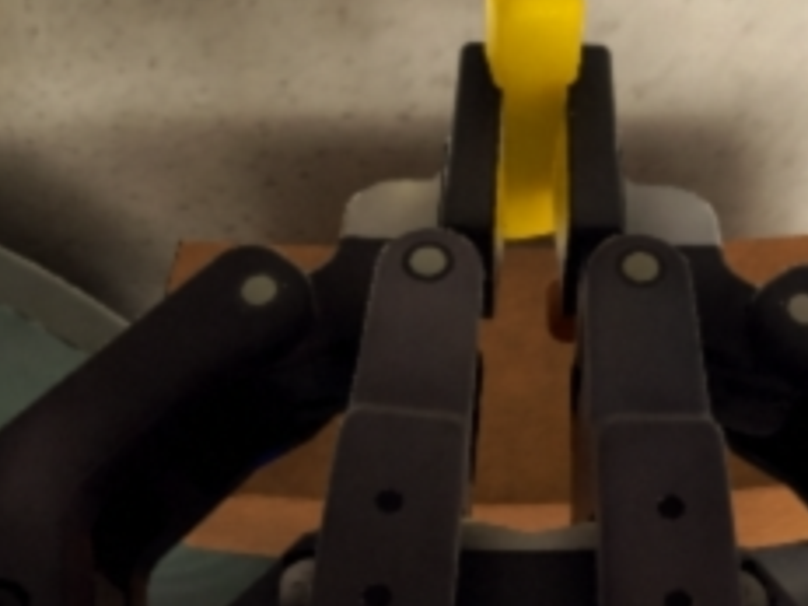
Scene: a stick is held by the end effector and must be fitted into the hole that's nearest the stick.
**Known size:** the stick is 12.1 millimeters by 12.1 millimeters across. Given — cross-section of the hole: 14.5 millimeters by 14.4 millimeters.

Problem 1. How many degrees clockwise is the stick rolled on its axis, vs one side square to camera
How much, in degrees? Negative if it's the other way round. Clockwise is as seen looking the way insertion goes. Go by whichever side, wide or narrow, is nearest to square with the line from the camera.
-15
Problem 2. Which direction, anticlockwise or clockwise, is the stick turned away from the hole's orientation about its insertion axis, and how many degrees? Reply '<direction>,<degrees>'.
anticlockwise,11
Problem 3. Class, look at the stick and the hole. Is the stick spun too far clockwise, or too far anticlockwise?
anticlockwise
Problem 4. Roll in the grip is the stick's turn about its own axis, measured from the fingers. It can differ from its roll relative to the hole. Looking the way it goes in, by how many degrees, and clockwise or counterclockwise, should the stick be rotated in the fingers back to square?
It should be rotated 14° clockwise back to square.
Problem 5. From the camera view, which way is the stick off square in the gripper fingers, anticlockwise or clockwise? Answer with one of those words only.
anticlockwise
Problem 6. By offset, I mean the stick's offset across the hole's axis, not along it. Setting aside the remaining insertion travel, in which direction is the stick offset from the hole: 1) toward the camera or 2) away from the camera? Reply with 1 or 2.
2
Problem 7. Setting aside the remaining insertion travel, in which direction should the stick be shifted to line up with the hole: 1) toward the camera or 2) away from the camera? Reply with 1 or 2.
1
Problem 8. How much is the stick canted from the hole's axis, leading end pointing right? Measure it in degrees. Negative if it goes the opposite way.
-1
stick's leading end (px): [522, 215]
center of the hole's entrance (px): [584, 309]
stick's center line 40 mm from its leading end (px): [532, 46]
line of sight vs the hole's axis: 31°
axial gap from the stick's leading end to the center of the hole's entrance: 20.4 mm
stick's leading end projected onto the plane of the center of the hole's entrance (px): [520, 278]
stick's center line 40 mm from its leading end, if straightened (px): [528, 45]
